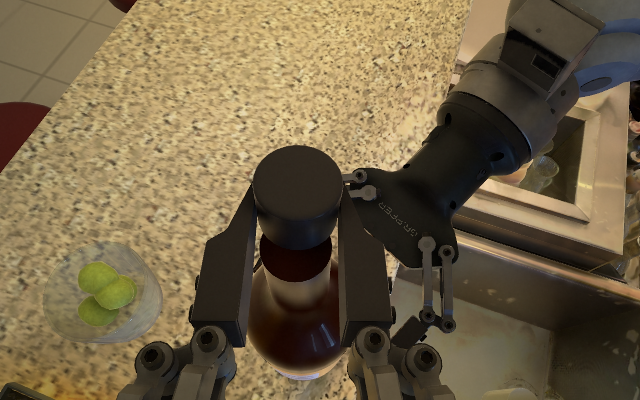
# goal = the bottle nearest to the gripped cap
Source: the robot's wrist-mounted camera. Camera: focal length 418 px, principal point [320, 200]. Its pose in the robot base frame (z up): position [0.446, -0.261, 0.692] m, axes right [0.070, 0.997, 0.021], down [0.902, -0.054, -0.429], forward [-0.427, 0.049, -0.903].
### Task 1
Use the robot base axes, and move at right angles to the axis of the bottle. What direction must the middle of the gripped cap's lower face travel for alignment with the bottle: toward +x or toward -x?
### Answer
+x

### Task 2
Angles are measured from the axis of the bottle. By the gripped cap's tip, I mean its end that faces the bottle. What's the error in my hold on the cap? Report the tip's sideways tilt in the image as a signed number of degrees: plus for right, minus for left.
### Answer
-2°

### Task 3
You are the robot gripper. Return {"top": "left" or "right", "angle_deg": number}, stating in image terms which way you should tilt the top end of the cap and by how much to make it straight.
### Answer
{"top": "left", "angle_deg": 2}

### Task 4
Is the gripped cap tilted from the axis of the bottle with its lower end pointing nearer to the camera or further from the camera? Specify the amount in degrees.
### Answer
Nearer, 5 degrees

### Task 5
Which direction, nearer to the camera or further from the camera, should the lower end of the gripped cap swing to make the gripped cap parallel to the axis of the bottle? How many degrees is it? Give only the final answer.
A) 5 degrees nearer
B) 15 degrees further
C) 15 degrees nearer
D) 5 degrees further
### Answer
D

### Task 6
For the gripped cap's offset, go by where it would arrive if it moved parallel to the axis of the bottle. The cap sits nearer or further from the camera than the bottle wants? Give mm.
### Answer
Further, 12 mm.

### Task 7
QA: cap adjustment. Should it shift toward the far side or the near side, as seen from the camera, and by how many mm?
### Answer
Near side, 12 mm

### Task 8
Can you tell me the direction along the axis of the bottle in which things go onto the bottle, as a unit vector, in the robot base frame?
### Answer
[0.00, 0.00, -1.00]

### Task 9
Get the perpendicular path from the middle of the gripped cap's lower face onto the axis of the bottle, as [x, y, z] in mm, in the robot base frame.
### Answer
[12.0, -1.4, 0.0]

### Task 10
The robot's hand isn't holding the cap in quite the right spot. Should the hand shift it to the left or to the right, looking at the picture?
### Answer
It should shift it to the left.

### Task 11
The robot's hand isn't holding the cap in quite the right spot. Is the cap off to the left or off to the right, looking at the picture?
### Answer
It's off to the right.
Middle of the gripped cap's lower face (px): [297, 213]
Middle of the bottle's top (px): [295, 245]
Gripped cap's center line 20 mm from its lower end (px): [298, 185]
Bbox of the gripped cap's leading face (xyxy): [257, 180, 337, 249]
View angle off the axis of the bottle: 19 degrees
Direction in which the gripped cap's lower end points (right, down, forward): [-0.05, 0.50, 0.86]
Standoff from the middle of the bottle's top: 3 mm
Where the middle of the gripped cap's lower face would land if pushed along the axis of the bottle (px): [298, 216]
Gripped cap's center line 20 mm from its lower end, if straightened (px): [296, 190]
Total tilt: 5 degrees
